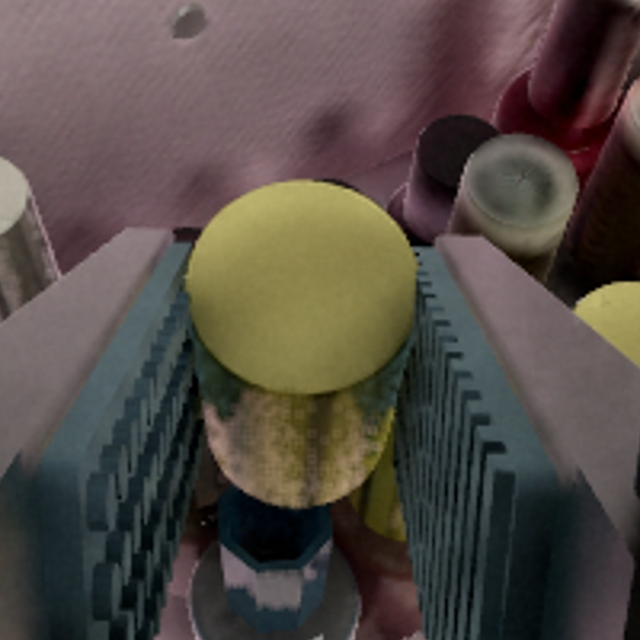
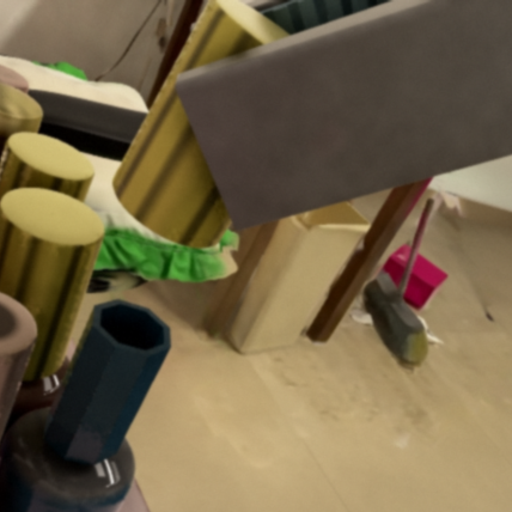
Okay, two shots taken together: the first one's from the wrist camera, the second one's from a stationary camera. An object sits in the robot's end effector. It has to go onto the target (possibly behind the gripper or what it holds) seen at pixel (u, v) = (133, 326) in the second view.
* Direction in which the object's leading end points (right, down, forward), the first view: [-0.01, 0.26, 0.96]
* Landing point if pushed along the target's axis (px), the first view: (293, 498)
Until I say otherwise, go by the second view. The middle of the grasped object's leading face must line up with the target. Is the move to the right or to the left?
Right
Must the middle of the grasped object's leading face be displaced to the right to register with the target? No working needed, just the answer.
Yes
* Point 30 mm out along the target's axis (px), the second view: (194, 196)
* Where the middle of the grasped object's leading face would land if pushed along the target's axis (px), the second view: (120, 314)
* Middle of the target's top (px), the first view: (274, 517)
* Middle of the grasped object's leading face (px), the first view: (297, 421)
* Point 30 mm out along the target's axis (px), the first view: (275, 422)
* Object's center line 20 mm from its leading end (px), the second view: (223, 115)
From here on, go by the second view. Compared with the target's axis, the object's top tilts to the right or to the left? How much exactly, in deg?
5° right
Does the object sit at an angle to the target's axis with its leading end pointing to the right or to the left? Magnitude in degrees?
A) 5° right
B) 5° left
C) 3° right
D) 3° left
B
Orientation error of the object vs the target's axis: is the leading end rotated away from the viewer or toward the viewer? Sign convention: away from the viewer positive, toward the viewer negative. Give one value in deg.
0
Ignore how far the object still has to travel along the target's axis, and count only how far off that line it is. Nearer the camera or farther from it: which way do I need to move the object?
Nearer the camera.
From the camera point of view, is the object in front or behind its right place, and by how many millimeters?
Behind, 2.1 mm
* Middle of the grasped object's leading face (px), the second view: (167, 210)
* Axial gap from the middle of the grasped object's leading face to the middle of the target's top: 24.4 mm
